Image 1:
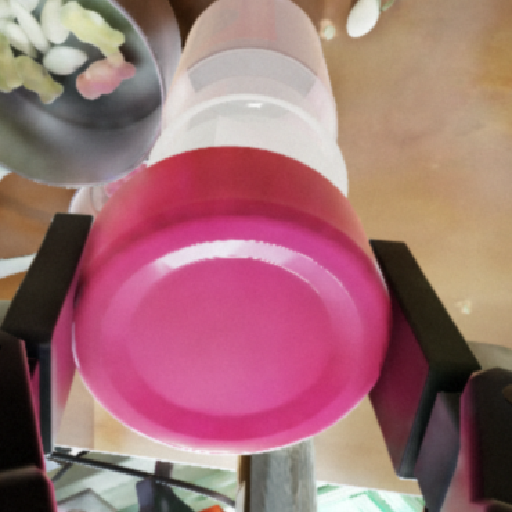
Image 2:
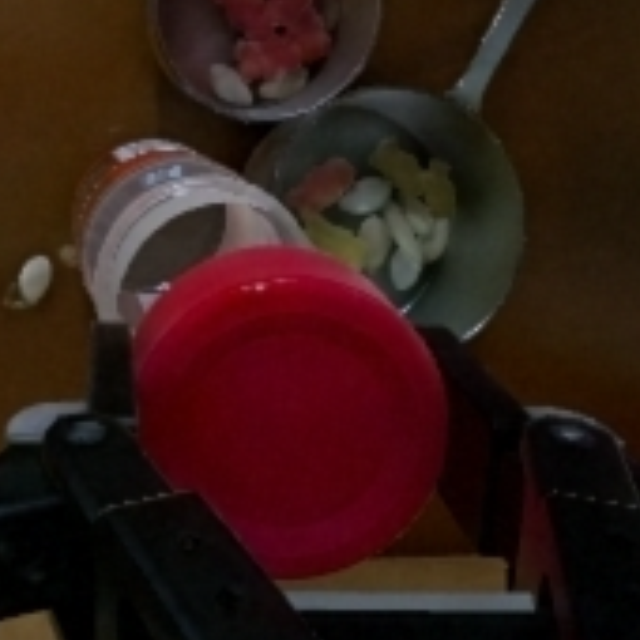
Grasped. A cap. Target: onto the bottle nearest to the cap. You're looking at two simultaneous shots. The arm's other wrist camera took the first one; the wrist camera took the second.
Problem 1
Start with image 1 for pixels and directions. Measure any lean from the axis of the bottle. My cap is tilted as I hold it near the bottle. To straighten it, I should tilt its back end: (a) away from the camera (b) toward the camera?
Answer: a

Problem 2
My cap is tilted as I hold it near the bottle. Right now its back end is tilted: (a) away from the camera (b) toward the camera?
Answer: b

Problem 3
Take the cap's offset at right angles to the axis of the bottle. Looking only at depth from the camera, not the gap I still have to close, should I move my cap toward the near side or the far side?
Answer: Toward the far side.

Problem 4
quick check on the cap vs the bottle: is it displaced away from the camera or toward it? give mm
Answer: toward the camera, 8.0 mm

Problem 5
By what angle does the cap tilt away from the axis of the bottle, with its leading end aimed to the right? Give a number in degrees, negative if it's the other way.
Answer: -5

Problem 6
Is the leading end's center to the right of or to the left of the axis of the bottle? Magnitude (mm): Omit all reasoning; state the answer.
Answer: 2.7 mm left

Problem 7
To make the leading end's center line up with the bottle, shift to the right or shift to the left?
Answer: Right
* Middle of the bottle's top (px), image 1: [244, 198]
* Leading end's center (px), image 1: [226, 275]
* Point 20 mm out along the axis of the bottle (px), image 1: [241, 245]
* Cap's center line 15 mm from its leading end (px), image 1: [229, 328]
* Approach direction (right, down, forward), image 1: [0.10, -0.51, 0.85]
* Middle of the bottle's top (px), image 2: [208, 290]
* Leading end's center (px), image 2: [269, 386]
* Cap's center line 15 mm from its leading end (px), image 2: [284, 423]
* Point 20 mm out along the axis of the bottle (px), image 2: [227, 313]
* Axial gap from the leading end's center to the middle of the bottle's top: 41.0 mm
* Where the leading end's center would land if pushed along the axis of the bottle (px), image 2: [222, 324]
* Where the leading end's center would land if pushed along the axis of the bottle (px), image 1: [235, 169]

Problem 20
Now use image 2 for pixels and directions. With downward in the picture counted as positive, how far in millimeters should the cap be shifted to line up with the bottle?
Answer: -7.8 mm
